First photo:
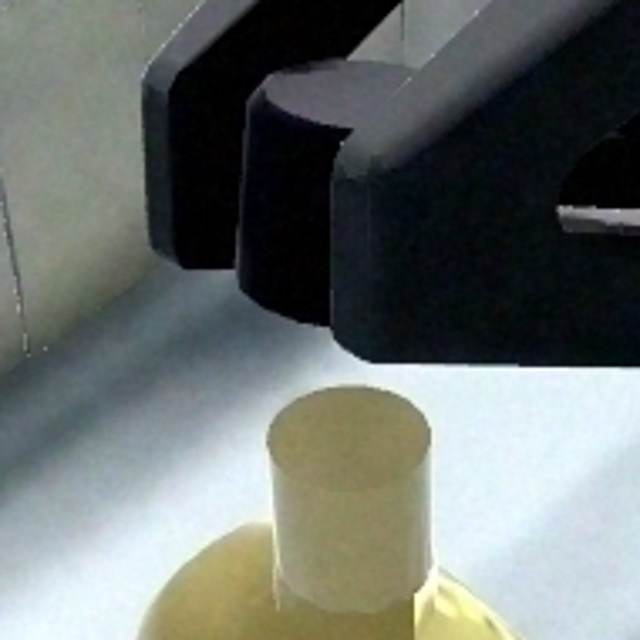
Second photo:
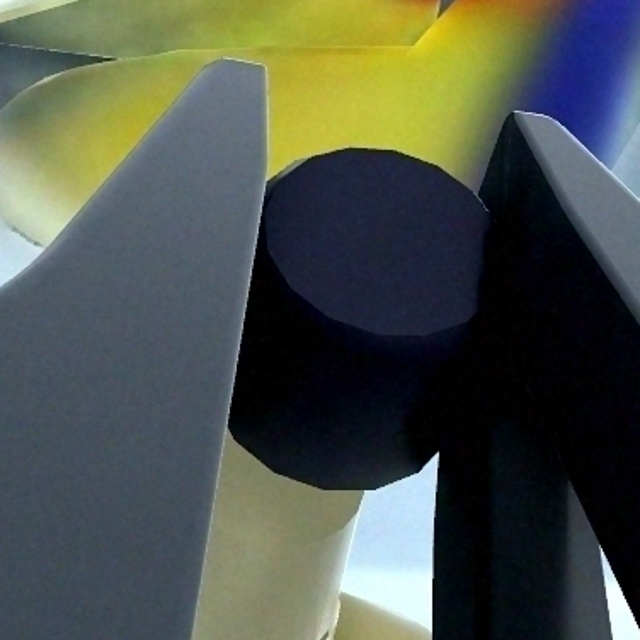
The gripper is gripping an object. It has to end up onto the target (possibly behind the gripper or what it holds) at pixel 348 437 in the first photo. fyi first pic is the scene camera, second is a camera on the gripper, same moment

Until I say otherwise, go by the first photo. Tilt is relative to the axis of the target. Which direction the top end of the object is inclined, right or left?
It is inclined to the right.

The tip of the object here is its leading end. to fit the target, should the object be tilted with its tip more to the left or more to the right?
right

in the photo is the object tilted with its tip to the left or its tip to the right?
left

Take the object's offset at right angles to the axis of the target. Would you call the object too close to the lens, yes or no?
No

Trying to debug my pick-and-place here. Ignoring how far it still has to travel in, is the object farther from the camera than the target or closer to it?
Farther

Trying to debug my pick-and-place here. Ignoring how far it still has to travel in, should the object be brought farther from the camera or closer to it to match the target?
Closer

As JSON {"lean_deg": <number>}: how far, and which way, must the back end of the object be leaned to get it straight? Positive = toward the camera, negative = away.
{"lean_deg": 11}

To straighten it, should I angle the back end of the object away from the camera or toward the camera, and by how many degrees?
Toward the camera, 11 degrees
